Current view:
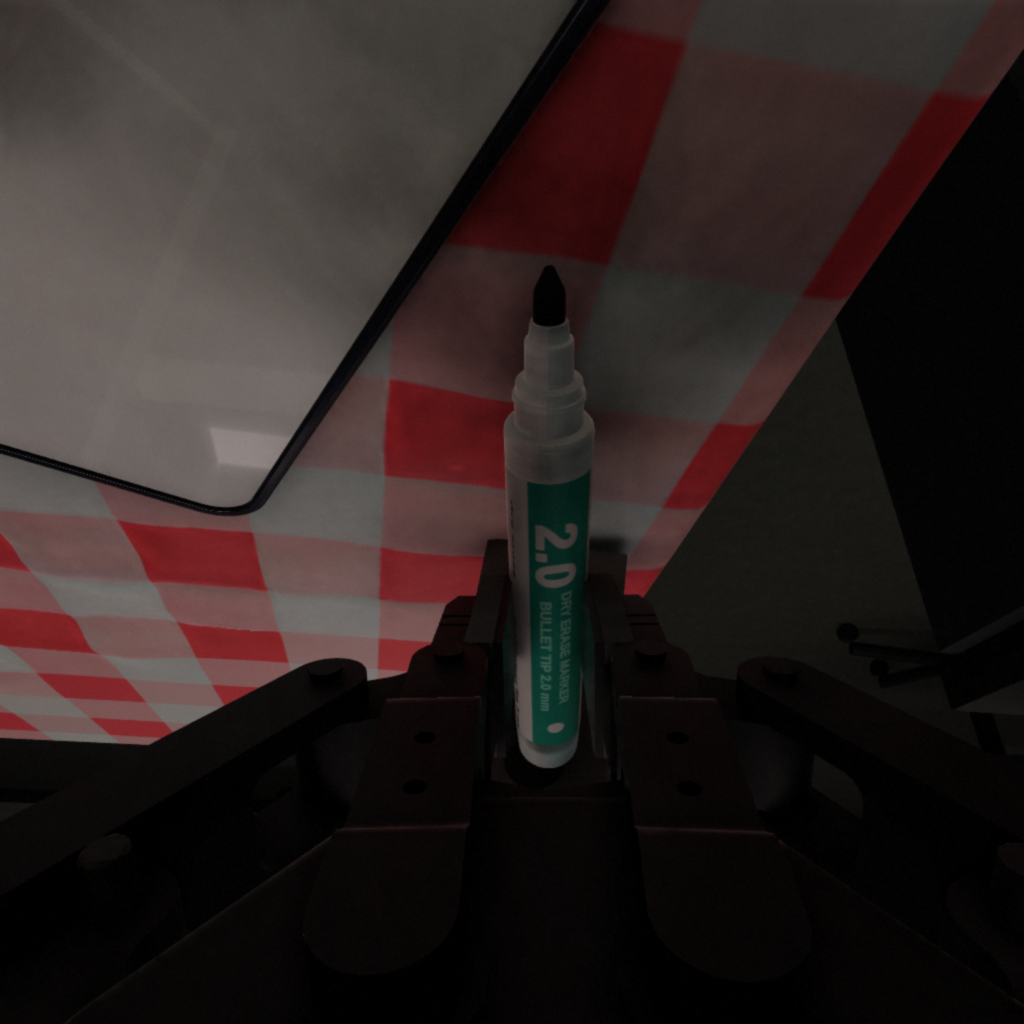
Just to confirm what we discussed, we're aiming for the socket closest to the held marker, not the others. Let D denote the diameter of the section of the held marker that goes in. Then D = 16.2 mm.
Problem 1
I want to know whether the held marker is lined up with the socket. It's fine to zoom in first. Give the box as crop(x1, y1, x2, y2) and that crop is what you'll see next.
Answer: crop(400, 520, 680, 800)
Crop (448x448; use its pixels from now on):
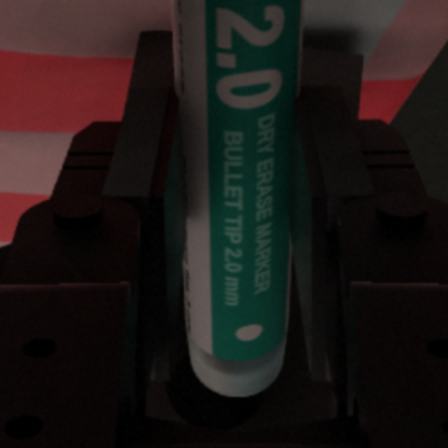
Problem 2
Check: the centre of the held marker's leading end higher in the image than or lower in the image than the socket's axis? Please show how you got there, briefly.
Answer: Leading end at [236, 359], socket at [215, 378]
Gap along the axis ≈ 6.9 mm
Pushed straight in, it lands at [236, 369]
Its miss has a component of 9.1 px toward the top of the picture
Scale that way ≈ 6.05 px/mm
Offset = 9.1 / 6.05 = 1.5 mm
Answer: higher
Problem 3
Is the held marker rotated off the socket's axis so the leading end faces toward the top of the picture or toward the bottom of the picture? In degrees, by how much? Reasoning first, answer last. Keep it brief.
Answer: Leading end at [236, 359]
50 mm back along its center line: [237, 149]
If it were straight, that would be at [240, 261]
The difference has a component of 119.4 px toward the top of the picture
At about 7.15 px/mm, that's 119.4 / 7.15 = 16.7 mm
Its back end leans asin(16.7 / 50) = 20° that way, so its leading end points toward the bottom of the picture
Answer: down, 20°
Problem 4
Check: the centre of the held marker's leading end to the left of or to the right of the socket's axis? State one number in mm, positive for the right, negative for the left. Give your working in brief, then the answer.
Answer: Leading end at [236, 359], socket at [215, 378]
Gap along the axis ≈ 6.9 mm
Pushed straight in, it lands at [236, 369]
Its miss has a component of 21.2 px to the right
Scale that way ≈ 5.89 px/mm
Offset = 21.2 / 5.89 = 3.6 mm
Answer: 3.6
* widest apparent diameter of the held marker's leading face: 93 px
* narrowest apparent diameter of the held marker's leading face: 81 px
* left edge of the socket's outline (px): [164, 378]
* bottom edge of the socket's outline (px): [216, 431]
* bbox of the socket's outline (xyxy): [165, 327, 265, 431]
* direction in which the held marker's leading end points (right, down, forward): [0.03, 0.78, 0.63]
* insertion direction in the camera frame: [0.03, 0.53, 0.85]
